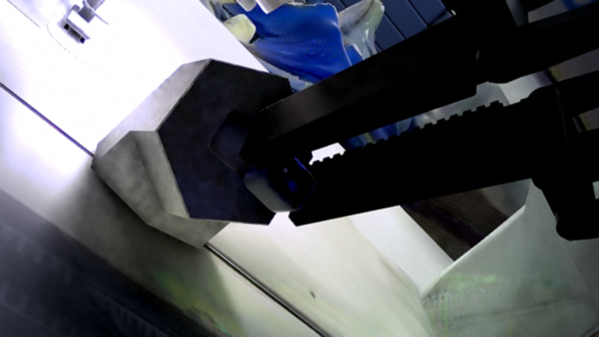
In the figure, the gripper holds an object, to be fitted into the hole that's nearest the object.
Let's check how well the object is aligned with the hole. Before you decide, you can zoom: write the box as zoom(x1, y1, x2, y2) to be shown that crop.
zoom(140, 50, 370, 280)
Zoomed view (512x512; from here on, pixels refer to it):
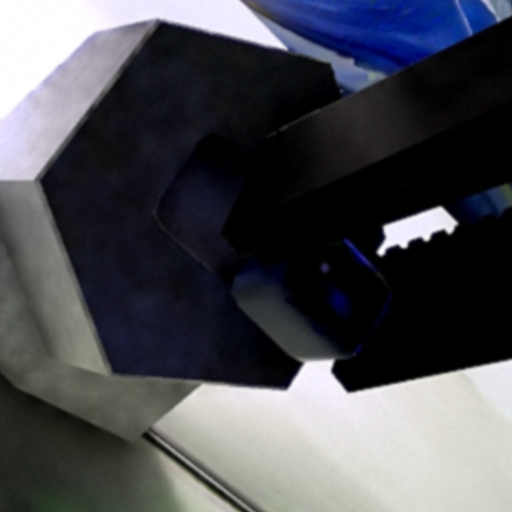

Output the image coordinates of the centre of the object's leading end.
(284, 296)

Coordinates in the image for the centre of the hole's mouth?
(226, 211)

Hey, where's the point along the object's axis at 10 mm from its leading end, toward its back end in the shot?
(323, 290)

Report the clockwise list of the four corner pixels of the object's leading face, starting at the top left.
(270, 223), (345, 299), (299, 369), (219, 293)

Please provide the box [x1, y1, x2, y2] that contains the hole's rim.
[144, 122, 303, 298]

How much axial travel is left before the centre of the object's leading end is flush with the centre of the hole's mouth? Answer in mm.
13.8 mm

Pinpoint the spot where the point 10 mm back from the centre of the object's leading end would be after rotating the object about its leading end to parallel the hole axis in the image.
(321, 301)

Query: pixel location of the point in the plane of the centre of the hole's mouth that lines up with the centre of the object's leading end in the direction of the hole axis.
(238, 289)

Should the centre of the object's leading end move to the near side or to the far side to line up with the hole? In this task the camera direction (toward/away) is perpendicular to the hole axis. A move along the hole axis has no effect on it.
near side

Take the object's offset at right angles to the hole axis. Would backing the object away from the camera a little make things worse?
Yes

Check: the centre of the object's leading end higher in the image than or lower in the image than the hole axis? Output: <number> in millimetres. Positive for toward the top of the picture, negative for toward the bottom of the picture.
-11.7

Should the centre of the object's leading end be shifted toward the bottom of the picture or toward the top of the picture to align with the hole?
up

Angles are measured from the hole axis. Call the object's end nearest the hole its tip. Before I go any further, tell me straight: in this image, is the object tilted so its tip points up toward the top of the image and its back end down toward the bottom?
No

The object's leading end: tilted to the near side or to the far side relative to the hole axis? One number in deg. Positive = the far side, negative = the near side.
-2

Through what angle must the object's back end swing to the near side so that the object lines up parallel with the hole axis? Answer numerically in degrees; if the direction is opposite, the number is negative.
2

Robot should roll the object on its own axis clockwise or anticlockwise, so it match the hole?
anticlockwise

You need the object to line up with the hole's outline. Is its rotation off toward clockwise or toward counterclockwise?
It's off toward clockwise.
